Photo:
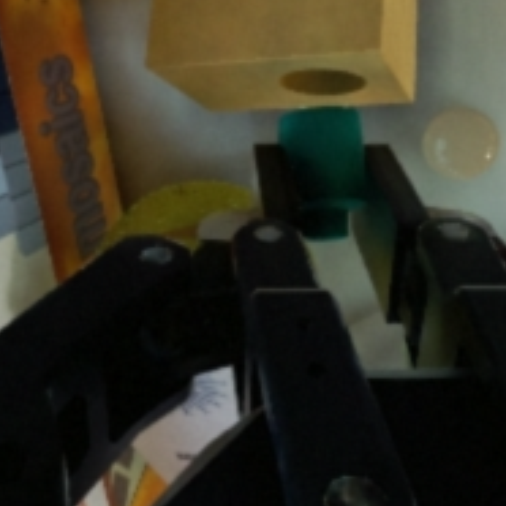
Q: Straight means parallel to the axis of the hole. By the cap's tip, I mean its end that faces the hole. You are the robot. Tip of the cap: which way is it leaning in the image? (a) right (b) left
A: b
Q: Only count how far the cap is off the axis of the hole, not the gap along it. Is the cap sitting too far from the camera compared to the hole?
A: No
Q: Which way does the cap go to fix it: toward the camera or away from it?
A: Away from the camera, 6.0 mm.
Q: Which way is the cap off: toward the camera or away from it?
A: Toward the camera, 6.0 mm.
